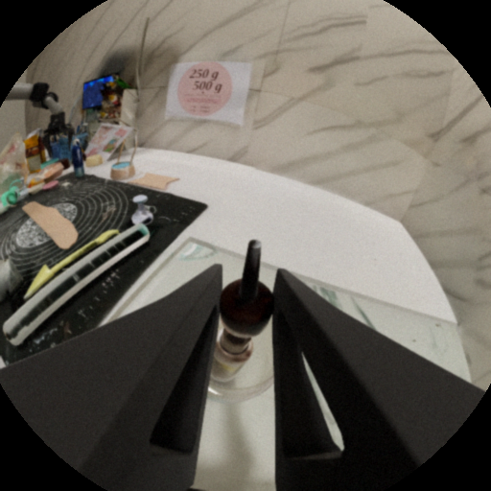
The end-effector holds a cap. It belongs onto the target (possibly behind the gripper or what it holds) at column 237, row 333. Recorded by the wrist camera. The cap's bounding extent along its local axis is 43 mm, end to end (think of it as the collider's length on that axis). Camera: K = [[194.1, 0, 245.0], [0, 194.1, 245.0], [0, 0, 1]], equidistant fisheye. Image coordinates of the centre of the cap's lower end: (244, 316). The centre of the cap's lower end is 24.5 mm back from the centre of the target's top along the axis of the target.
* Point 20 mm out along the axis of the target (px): (244, 315)
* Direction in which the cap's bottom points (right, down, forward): [-0.06, 0.72, 0.69]
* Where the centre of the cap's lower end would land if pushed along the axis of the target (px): (236, 339)
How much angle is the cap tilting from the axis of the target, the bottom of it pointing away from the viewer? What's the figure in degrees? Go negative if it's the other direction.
7
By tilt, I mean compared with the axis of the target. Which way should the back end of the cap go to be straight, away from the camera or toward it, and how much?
Away from the camera, 7 degrees.
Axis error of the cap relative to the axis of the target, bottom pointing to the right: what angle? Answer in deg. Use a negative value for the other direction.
5
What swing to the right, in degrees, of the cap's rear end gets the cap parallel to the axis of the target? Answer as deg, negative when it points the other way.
5
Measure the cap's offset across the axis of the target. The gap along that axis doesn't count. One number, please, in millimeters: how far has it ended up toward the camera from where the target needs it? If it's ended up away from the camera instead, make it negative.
+3.4 mm
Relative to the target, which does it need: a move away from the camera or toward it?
away
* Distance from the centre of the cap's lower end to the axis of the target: 3.4 mm
